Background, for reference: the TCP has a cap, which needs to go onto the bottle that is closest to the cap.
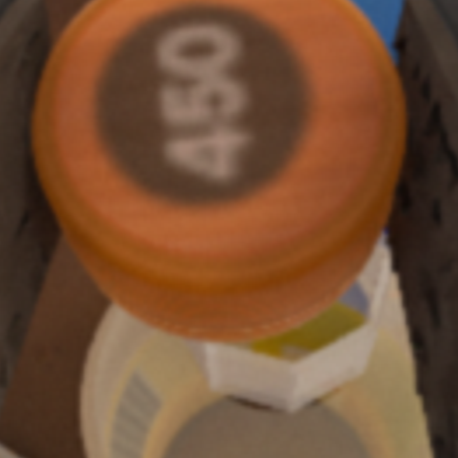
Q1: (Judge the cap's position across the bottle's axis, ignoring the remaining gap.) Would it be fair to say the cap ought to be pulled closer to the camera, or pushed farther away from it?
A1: pulled

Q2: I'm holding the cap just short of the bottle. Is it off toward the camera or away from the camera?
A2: It's off away from the camera.

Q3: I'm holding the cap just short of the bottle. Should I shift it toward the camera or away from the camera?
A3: I should shift it toward the camera.

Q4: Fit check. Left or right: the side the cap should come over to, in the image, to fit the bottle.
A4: Right

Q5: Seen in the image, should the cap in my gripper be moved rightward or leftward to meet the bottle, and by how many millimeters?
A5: Rightward, 5.9 mm

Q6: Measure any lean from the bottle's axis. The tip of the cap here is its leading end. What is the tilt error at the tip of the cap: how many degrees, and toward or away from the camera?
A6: 8.6° away from the camera
